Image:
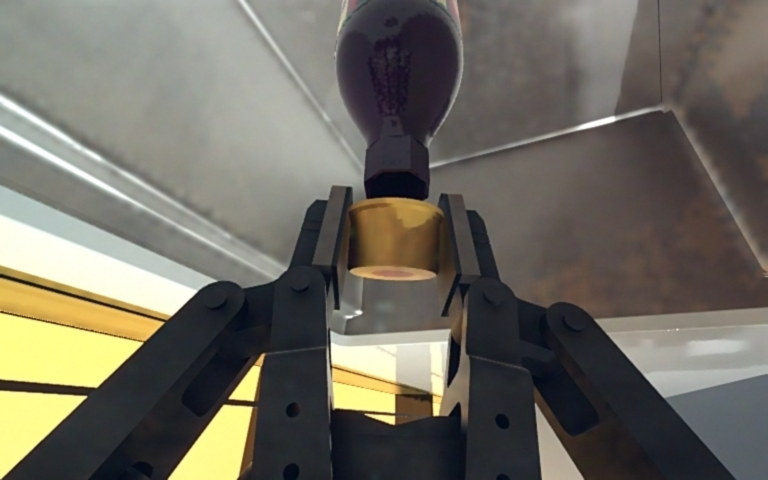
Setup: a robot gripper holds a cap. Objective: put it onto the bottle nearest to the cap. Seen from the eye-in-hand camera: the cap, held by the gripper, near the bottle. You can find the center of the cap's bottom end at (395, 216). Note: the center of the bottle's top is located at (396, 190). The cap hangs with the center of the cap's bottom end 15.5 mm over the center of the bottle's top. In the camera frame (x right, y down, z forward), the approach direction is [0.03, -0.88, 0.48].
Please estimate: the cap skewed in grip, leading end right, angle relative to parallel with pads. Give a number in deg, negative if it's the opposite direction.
-1
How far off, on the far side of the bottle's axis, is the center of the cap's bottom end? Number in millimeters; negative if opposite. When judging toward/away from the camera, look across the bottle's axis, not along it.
-5.9
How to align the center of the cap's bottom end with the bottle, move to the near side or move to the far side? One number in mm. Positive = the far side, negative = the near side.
5.9
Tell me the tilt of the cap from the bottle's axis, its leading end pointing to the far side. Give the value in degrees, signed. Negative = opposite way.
-14
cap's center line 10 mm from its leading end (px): (394, 244)
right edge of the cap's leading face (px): (443, 217)
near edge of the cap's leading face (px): (395, 197)
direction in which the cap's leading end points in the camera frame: [0.05, -0.97, 0.25]
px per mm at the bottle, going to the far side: 1.6
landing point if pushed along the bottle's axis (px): (395, 180)
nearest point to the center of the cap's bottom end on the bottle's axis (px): (396, 225)
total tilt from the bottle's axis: 14 degrees
